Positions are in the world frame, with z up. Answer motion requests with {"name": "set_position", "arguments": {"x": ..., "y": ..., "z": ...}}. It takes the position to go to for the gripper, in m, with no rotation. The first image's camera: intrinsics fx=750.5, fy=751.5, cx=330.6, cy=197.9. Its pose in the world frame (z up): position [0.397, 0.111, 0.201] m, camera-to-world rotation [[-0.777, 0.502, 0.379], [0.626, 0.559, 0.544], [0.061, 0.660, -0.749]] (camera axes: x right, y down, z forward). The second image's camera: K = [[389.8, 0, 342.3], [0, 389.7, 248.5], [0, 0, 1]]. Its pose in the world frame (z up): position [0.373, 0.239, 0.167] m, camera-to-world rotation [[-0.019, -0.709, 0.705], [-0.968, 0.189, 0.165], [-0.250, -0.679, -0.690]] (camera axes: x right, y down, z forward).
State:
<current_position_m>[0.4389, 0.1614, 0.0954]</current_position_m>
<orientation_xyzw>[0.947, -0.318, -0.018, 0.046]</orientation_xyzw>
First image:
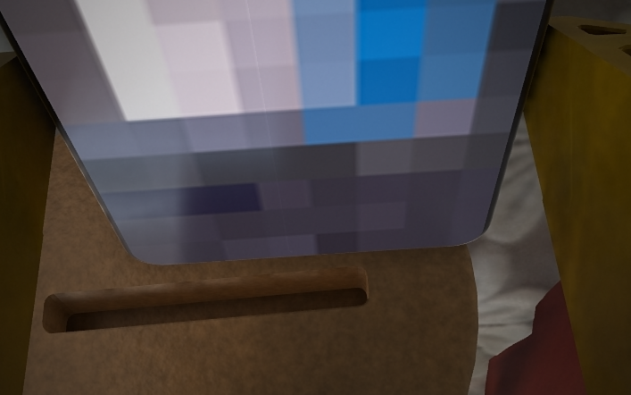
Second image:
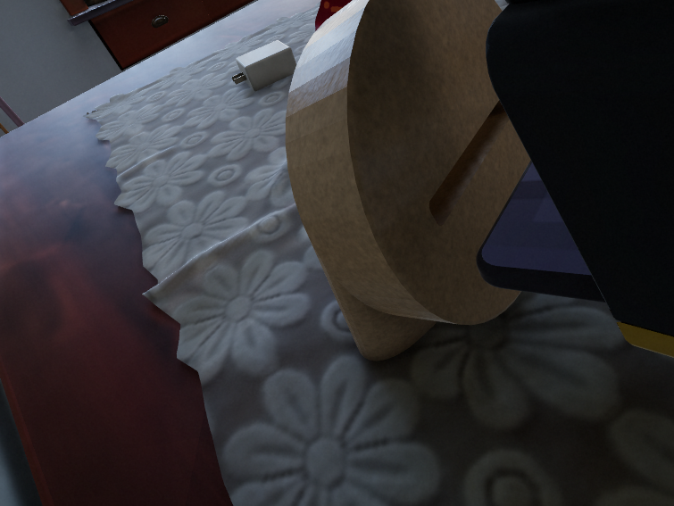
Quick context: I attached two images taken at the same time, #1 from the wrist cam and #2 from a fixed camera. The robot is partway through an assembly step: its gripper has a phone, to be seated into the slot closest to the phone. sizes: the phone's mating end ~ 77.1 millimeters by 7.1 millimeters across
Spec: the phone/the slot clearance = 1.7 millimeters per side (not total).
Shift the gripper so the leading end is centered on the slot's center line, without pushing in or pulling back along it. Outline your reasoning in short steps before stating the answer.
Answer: Now at [0.4389, 0.1614, 0.0954]
Move by [0.0227, -0.0150, 0.0016]
x: 0.4389 + 0.0227 = 0.4616
y: 0.1614 - 0.0150 = 0.1464
z: 0.0954 + 0.0016 = 0.0970
So: {"name": "set_position", "arguments": {"x": 0.4616, "y": 0.1464, "z": 0.0970}}
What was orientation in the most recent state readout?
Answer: [0.947, -0.318, -0.018, 0.046]
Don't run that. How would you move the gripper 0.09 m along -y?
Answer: {"name": "set_position", "arguments": {"x": 0.4389, "y": 0.0714, "z": 0.0954}}
